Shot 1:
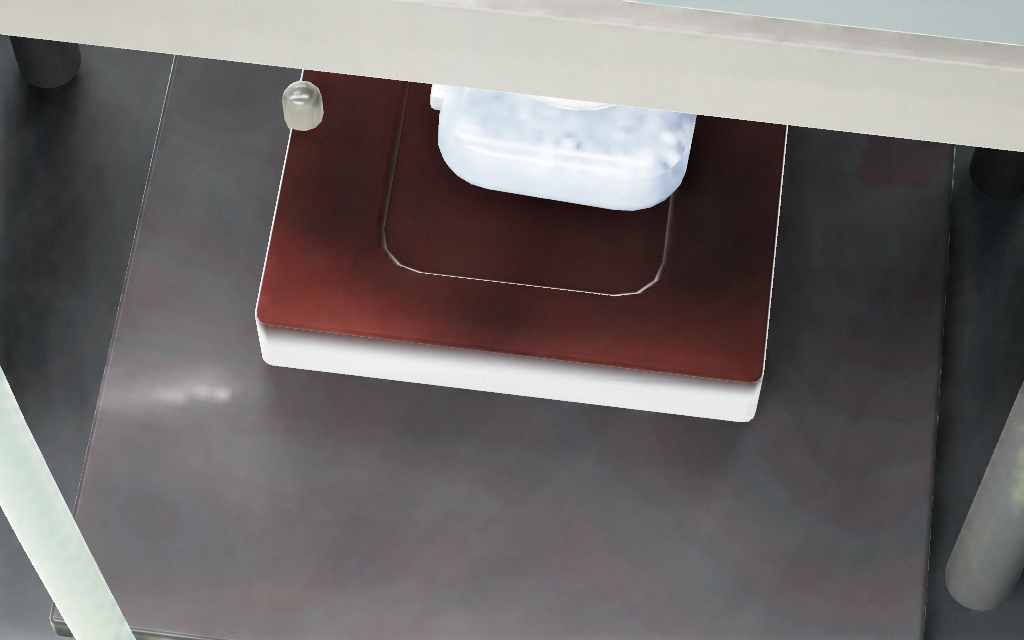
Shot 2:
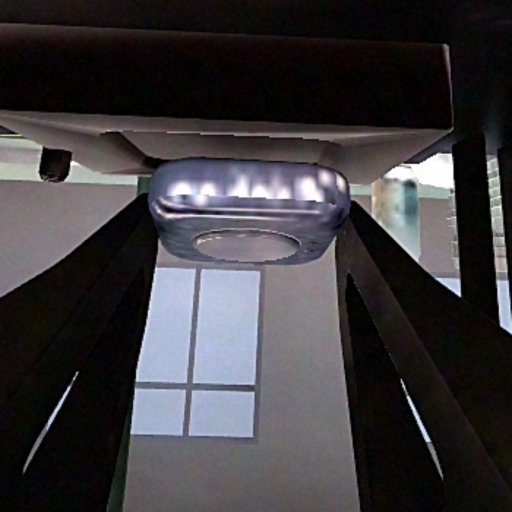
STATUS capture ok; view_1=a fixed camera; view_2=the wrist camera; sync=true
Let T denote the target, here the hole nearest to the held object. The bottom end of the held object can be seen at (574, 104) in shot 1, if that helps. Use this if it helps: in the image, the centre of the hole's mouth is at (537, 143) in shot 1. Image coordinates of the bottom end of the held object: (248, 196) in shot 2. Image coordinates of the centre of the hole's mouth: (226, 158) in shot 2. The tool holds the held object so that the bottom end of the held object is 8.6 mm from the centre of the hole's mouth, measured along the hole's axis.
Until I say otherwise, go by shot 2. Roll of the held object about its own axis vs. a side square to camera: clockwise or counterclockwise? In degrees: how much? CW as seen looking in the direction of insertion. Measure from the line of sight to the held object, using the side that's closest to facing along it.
clockwise, 2°

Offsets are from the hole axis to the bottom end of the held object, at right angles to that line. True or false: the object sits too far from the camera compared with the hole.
False

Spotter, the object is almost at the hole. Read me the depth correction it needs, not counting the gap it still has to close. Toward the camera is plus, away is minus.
-3.1 mm

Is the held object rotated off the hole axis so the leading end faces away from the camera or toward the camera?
away

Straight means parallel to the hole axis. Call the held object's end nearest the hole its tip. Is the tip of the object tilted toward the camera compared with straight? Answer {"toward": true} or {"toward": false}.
{"toward": false}

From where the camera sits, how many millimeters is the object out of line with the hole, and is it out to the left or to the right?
5.4 mm, to the right

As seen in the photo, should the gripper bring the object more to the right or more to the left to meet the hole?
It should bring it more to the left.

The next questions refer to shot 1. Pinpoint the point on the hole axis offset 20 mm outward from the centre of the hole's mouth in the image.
(539, 77)

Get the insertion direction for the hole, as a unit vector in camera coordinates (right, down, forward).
[-0.01, 0.45, 0.89]

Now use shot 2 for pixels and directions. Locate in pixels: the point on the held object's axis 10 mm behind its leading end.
(246, 242)

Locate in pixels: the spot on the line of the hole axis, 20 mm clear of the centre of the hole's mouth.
(220, 250)

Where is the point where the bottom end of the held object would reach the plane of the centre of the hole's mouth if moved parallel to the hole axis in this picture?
(250, 157)

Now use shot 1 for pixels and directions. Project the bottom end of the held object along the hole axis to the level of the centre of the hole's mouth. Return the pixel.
(573, 132)

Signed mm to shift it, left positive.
5.8 mm
